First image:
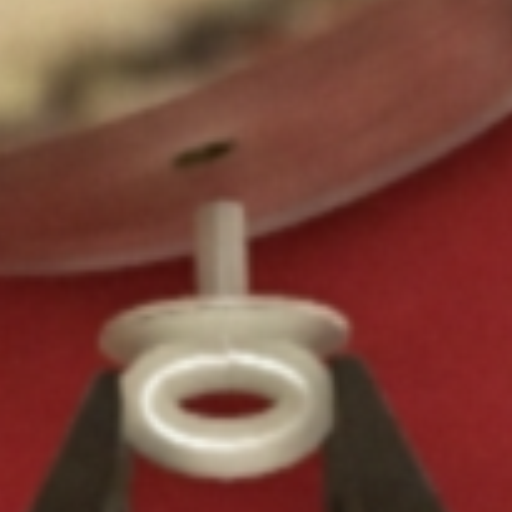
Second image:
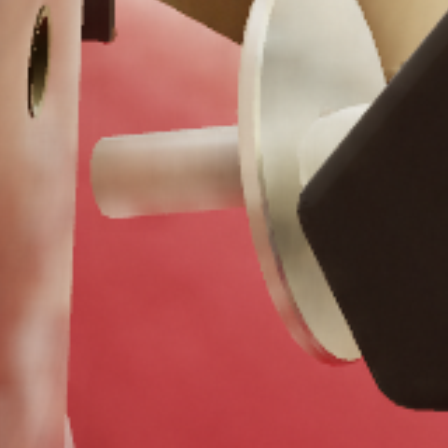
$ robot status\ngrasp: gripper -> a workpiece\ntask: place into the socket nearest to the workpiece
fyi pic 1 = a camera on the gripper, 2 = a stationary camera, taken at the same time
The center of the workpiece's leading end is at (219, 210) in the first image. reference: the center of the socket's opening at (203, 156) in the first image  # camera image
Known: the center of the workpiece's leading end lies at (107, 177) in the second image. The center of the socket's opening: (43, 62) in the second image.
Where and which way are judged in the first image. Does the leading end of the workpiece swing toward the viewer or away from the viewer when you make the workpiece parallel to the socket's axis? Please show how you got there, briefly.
If it were straight, the workpiece would be seen about 80° from end-on
It's seen about 66° from end-on
Its rear end leans 80 - 66 = 14° toward the viewer, so its leading end points away from the viewer
Answer: Toward
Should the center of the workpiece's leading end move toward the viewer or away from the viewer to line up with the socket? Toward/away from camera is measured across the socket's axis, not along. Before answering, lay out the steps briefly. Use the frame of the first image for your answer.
The first image: leading end at (219, 210), socket at (203, 156)
The second image: leading end at (107, 177), socket at (43, 62)
Let g be the gap along the axis, d the offset away from the first image's camera, and s the offset to the right in the first image
s ≈ -0.2 mm
In the first image it looks 6.6 mm out along the axis: 0.98 g + 0.22 d = 6.6
In the second image it looks 7.5 mm across the axis (down is positive): 0.98 d - 0.21 s = 7.5
Solving: g = 5.0 mm, d = 7.6 mm
Answer: Toward
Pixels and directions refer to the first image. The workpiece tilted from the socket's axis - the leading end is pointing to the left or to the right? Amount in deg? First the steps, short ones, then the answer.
Leading end at (219, 210)
30 mm back along its center line: (229, 463)
If it were straight, that would be at (300, 454)
The difference has a component of 68.5 px to the left
At about 9.32 px/mm, that's 68.5 / 9.32 = 7.3 mm
Its rear end leans asin(7.3 / 30) = 14° that way, so its leading end points to the right
Answer: Right, 14°
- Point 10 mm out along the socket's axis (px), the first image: (231, 241)
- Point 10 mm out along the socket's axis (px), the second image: (185, 76)
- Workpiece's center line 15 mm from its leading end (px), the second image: (310, 160)
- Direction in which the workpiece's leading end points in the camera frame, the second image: [-0.88, 0.14, 0.45]
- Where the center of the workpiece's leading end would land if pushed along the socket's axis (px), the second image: (35, 170)
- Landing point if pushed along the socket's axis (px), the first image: (206, 170)
